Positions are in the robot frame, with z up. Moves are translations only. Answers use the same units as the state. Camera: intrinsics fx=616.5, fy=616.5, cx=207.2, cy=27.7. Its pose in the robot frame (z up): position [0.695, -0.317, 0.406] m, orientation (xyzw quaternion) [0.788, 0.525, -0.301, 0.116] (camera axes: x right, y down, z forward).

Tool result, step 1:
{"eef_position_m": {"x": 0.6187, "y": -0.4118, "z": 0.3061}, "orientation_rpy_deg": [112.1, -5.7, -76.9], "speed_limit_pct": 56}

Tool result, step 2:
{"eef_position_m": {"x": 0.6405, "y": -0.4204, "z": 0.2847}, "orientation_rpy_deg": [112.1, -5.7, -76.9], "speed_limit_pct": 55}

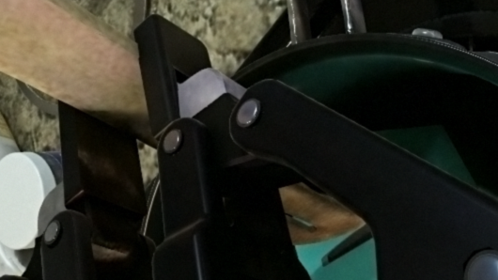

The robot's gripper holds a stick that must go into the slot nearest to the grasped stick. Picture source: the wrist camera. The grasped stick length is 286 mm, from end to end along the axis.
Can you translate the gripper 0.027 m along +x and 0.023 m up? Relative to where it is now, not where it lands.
{"x": 0.0270, "y": 0.0000, "z": 0.0230}

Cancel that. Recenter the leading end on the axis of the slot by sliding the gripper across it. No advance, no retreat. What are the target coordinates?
{"x": 0.6413, "y": -0.4191, "z": 0.2852}
